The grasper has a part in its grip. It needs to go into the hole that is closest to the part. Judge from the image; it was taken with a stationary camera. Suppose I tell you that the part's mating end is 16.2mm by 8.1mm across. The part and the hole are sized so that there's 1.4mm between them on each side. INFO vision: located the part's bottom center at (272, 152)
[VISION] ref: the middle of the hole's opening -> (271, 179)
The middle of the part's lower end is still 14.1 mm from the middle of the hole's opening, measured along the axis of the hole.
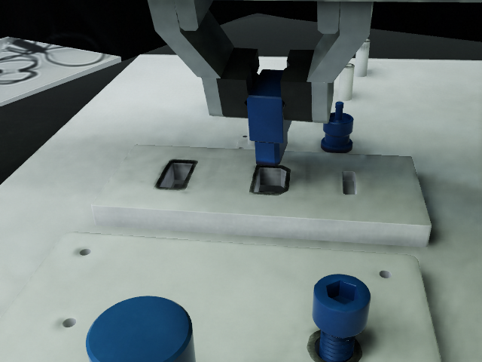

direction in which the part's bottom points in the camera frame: [0.07, 0.81, 0.59]
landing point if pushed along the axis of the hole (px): (272, 186)
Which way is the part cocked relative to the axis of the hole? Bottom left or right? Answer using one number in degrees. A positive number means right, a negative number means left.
+2
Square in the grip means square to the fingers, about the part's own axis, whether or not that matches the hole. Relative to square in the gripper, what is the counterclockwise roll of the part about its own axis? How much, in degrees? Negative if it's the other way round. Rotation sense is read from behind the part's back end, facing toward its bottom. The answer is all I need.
-1
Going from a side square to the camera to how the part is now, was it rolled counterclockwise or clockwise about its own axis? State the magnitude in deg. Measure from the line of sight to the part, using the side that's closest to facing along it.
clockwise, 14°
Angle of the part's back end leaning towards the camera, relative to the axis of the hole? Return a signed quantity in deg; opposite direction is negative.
+6
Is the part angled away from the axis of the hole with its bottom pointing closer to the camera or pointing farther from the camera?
farther
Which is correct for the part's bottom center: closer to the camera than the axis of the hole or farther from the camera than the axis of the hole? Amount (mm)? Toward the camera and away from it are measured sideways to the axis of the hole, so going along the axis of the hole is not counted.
closer, 5.6 mm
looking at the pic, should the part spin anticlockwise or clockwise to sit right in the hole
anticlockwise
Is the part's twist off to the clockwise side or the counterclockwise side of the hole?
clockwise
